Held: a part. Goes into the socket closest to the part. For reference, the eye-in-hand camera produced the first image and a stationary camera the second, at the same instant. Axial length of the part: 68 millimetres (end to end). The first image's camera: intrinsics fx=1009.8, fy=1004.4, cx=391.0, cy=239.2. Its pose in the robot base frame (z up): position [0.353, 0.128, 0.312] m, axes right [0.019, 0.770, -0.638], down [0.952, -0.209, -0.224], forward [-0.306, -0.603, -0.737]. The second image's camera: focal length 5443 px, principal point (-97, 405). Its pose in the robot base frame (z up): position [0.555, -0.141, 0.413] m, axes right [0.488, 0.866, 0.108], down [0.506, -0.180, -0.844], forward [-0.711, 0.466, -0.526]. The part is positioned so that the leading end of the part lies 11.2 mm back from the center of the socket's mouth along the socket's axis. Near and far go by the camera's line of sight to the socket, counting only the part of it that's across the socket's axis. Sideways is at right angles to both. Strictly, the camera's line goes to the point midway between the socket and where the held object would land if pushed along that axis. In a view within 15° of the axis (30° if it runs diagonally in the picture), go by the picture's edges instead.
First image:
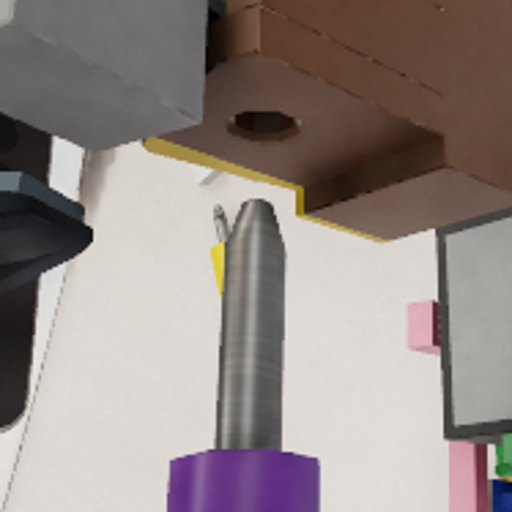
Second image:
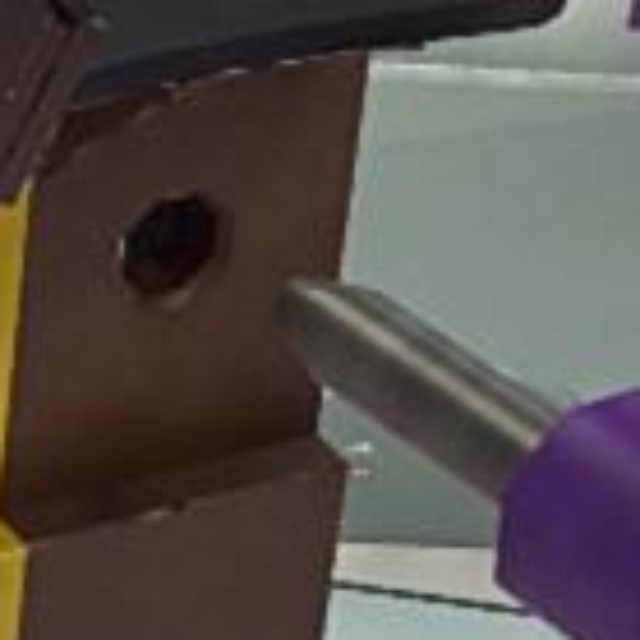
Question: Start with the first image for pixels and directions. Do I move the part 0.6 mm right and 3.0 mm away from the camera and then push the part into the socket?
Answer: Not yet. Swing the part's tail end 6 degrees away from the camera, pivoting on its leading end. Then make that move, and push it straight in.
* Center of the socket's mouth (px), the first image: (263, 125)
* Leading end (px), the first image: (257, 204)
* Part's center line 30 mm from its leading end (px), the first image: (247, 463)
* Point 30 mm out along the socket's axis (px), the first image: (259, 368)
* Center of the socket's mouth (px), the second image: (175, 251)
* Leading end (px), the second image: (294, 299)
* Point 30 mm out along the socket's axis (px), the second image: (426, 486)
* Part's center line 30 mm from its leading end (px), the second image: (591, 503)
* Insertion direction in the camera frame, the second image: [-0.49, -0.51, 0.71]
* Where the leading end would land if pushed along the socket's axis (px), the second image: (202, 215)
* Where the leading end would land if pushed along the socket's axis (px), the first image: (259, 115)
